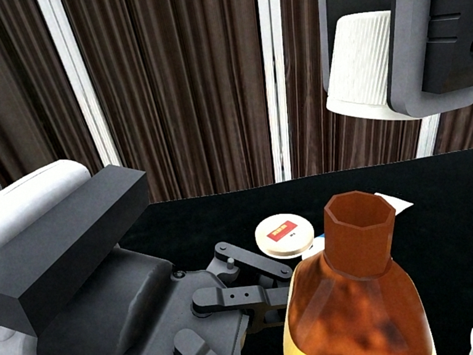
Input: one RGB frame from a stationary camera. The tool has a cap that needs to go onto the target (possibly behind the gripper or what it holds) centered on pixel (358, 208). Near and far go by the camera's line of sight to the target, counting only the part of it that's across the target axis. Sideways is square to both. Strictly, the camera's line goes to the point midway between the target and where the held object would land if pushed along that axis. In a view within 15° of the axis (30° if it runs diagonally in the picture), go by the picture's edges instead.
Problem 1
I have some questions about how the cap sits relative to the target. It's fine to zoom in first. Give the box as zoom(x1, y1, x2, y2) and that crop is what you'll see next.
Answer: zoom(203, 0, 473, 270)
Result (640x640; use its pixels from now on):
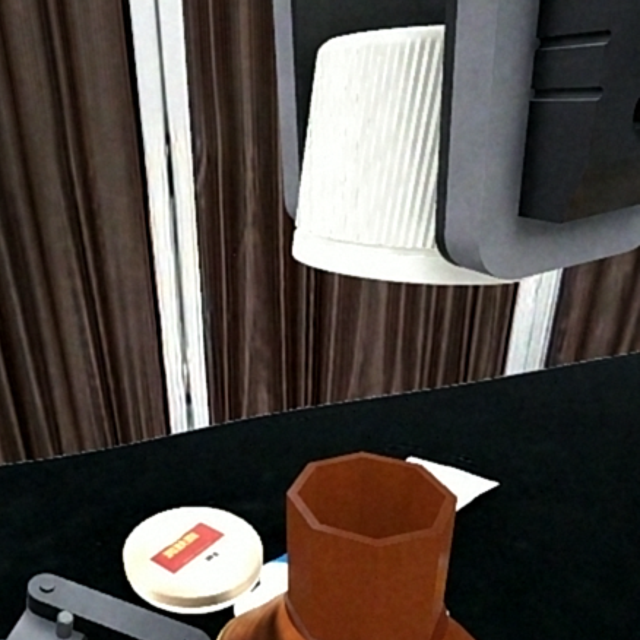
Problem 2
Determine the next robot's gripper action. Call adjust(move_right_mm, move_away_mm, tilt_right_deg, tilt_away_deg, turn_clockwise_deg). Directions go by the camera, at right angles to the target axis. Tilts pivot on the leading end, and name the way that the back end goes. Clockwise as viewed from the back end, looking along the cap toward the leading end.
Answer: adjust(-3.0, -5.5, -6, -8, 0)
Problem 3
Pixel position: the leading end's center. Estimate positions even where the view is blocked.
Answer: (408, 260)
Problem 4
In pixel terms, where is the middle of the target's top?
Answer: (368, 494)
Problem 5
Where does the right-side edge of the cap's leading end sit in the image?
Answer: (538, 269)
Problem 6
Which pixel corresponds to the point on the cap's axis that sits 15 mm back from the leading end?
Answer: (432, 135)
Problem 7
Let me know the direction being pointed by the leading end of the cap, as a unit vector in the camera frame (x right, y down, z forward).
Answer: [0.00, 0.91, 0.40]
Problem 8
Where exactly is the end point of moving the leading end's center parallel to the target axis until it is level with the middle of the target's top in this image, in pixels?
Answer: (391, 475)
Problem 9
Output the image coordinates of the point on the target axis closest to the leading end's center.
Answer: (381, 275)
